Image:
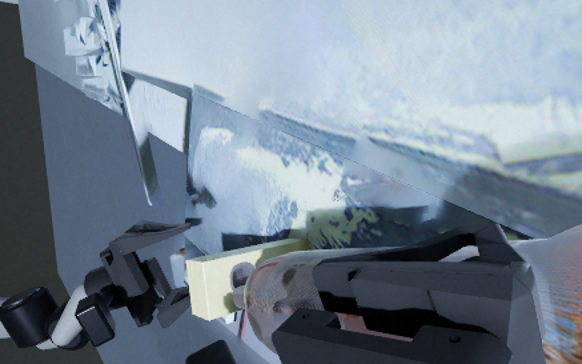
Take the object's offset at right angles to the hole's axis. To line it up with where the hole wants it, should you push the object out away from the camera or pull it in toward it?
Push out
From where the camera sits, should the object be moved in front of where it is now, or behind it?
behind
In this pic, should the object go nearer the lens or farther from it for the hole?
Farther
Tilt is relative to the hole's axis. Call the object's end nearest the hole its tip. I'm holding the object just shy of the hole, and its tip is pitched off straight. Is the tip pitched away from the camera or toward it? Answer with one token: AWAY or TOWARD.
TOWARD
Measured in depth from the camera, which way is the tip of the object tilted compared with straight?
Toward the camera
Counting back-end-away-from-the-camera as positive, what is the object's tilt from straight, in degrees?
4 degrees
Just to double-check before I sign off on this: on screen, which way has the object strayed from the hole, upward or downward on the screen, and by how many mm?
Downward, 14.3 mm
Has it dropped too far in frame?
Yes
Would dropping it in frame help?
No
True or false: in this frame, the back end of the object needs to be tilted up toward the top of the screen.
False
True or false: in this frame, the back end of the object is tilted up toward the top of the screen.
True
